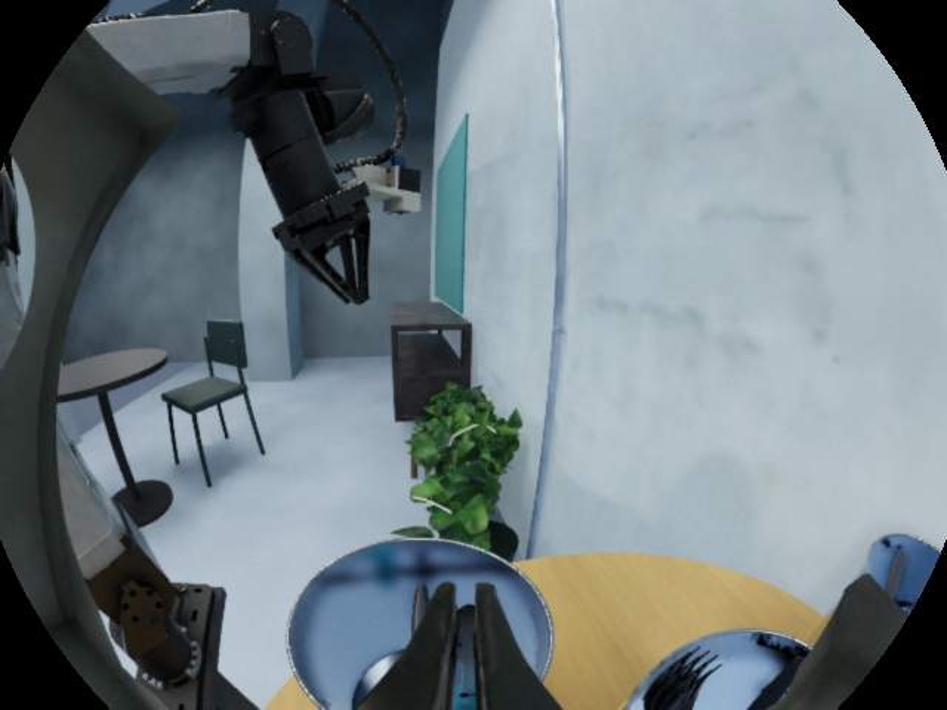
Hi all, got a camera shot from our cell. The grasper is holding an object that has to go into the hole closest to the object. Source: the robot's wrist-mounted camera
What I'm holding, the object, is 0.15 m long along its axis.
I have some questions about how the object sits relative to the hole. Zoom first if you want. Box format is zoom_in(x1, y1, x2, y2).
zoom_in(400, 560, 550, 710)
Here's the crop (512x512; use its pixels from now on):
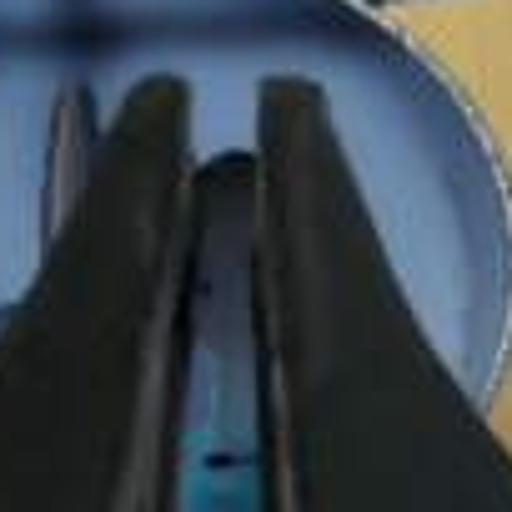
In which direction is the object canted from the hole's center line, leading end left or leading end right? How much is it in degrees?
2 degrees right
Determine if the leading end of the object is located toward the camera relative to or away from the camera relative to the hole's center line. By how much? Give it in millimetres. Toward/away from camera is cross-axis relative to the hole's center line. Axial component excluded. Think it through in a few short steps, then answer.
Leading end at [249, 449], hole at [236, 455]
Gap along the axis ≈ 1.9 mm
Pushed straight in, it lands at [248, 455]
Its miss has a component of 1.8 px away from the camera
Scale that way ≈ 3.78 px/mm
Offset = 1.8 / 3.78 = 0.5 mm
Answer: 0.5 mm away
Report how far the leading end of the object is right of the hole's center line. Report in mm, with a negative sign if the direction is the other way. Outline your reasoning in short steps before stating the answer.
Leading end at [249, 449], hole at [236, 455]
Gap along the axis ≈ 1.9 mm
Pushed straight in, it lands at [248, 455]
Its miss has a component of 11.5 px right
Scale that way ≈ 5.54 px/mm
Offset = 11.5 / 5.54 = 2.1 mm
Answer: 2.1
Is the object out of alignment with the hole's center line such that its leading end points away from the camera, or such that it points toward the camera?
away
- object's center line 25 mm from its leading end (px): [248, 426]
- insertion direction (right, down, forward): [-0.07, 1.00, -0.05]
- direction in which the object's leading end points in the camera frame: [0.00, 0.91, 0.42]
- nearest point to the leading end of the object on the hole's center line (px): [237, 450]
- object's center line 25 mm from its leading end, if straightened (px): [259, 370]
